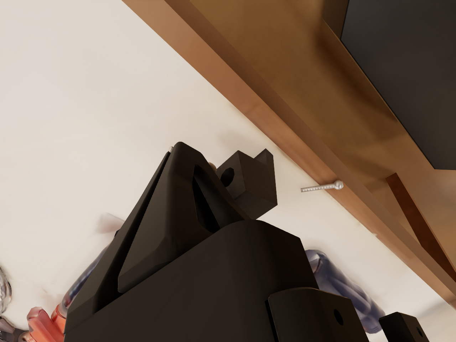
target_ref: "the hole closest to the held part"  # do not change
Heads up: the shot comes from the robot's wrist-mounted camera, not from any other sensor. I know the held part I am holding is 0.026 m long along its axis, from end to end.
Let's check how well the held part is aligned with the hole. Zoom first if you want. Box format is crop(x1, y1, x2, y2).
crop(170, 120, 270, 220)
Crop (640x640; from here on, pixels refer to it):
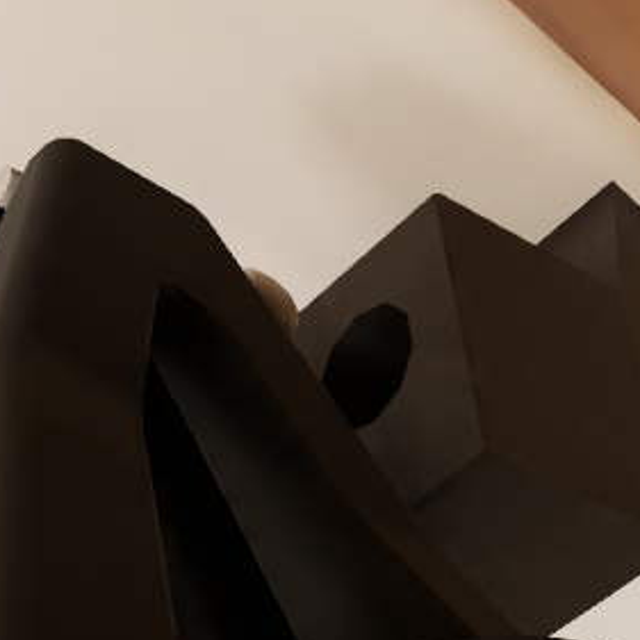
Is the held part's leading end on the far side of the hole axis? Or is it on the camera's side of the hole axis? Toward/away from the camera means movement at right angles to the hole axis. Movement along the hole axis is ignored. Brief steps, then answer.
Leading end at (283, 327), hole at (365, 367)
Gap along the axis ≈ 6.7 mm
Pushed straight in, it lands at (347, 357)
Its miss has a component of 20.0 px away from the camera
Scale that way ≈ 6.94 px/mm
Offset = 20.0 / 6.94 = 2.9 mm
Final answer: far side
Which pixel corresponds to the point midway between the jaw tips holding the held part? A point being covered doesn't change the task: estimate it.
(92, 209)
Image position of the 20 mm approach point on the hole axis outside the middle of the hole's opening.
(161, 273)
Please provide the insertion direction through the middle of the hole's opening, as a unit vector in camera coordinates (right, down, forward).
[0.75, 0.36, 0.55]
